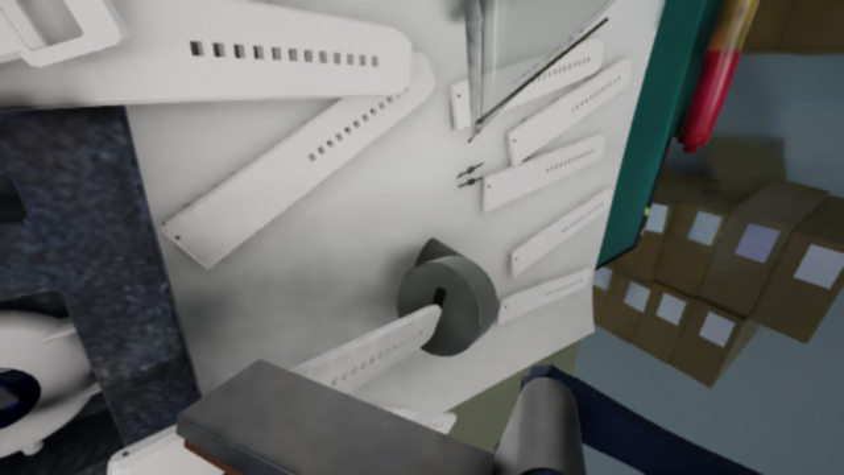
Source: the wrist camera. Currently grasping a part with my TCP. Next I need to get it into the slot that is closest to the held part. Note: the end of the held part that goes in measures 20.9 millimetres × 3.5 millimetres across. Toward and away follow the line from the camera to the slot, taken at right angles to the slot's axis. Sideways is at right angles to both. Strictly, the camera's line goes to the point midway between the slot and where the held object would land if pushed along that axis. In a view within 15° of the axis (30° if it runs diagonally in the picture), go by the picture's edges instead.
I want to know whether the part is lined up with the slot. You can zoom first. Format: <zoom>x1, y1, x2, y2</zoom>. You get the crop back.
<zoom>300, 220, 470, 390</zoom>
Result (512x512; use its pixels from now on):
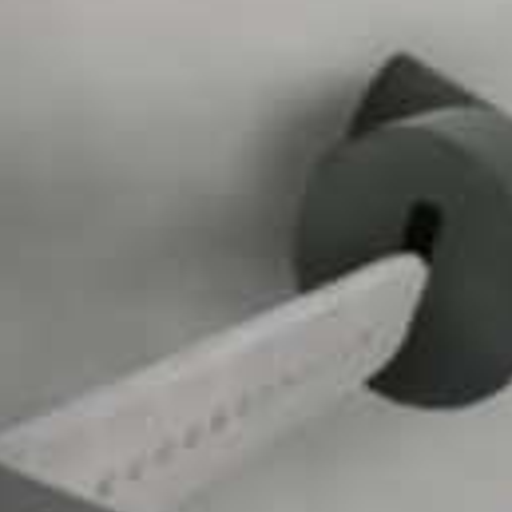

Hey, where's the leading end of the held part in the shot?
(413, 299)

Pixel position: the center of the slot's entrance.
(409, 269)

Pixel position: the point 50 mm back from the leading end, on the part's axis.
(197, 421)

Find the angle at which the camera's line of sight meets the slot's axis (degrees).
33 degrees

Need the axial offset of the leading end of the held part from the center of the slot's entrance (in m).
0.001 m

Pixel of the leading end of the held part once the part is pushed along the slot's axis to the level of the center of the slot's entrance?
(416, 297)

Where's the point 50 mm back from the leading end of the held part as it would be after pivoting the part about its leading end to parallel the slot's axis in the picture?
(203, 423)

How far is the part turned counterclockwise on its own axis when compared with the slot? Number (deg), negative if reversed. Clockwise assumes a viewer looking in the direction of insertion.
-3

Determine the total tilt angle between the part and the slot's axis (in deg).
1 degree
